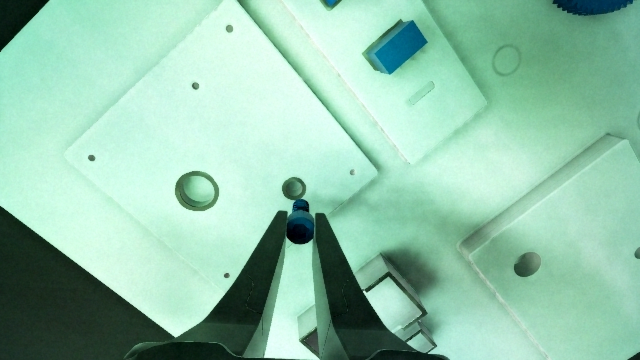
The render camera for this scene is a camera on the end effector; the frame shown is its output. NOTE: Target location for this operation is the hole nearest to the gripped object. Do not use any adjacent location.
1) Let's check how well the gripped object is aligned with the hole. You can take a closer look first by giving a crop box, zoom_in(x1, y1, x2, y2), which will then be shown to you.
zoom_in(260, 150, 360, 250)
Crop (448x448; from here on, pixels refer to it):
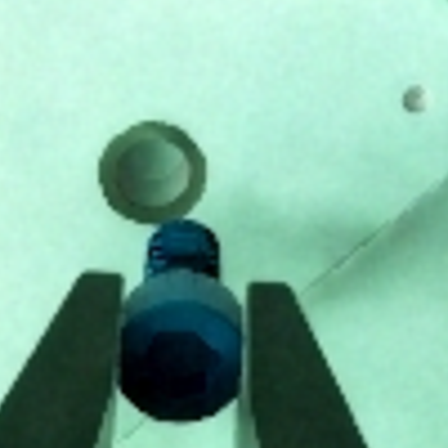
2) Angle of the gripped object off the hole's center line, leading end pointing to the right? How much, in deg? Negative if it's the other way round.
4
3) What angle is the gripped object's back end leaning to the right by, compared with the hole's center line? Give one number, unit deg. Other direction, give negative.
-4
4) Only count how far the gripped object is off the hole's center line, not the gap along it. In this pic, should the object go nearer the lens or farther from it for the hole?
Nearer
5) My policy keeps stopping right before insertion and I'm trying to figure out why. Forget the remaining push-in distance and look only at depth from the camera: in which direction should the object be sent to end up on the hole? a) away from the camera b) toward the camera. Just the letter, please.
b
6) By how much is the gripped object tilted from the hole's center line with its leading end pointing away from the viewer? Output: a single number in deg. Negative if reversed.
2
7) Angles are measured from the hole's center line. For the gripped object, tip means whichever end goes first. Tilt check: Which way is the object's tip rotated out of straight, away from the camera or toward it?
The tip is rotated 2° away from the camera.
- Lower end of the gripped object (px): (183, 251)
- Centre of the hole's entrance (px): (152, 174)
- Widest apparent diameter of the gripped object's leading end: 74 px
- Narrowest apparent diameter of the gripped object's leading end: 69 px
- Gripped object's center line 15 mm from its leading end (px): (182, 307)
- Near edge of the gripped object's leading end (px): (178, 216)
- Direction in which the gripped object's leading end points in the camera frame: [-0.04, -0.30, 0.95]
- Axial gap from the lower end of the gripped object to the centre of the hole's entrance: 18.7 mm
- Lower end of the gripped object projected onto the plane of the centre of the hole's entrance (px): (173, 189)
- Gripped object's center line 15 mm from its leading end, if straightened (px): (192, 311)
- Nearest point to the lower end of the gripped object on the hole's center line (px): (160, 235)
